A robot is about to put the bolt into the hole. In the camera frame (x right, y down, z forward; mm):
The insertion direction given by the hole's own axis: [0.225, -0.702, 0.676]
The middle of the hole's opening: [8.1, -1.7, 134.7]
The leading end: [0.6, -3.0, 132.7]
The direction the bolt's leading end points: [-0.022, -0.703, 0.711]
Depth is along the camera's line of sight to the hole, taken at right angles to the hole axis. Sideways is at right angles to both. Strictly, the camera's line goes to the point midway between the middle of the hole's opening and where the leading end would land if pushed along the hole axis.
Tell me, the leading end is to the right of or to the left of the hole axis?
Left
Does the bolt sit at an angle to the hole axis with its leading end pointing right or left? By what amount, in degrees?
Left, 14°
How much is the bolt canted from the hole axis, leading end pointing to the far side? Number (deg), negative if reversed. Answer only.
+4
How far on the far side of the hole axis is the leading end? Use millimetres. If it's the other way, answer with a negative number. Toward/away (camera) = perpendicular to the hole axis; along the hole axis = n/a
-1.0
